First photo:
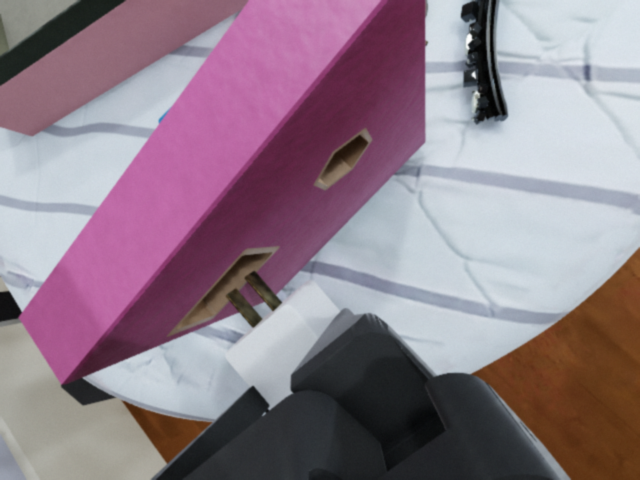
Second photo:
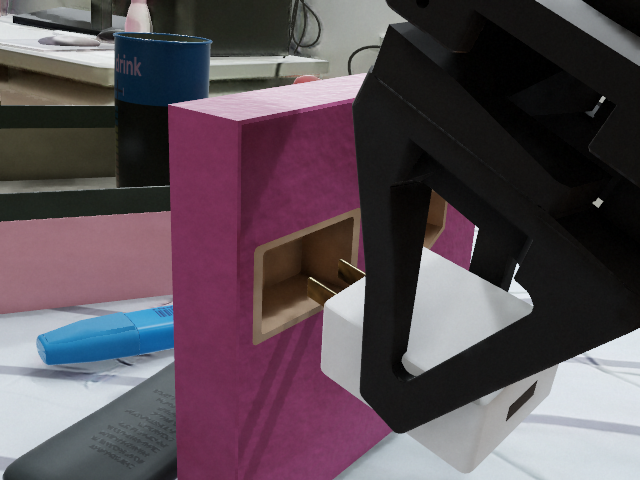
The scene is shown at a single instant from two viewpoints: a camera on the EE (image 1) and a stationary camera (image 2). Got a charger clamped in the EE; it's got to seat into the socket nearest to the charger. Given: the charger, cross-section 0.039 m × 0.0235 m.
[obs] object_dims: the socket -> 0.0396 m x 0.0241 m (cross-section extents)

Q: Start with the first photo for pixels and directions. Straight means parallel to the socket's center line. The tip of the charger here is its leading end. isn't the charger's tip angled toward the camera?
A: yes
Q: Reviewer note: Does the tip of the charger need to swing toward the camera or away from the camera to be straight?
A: The tip needs to swing 10° away from the camera.
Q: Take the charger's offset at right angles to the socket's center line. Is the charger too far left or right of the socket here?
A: right
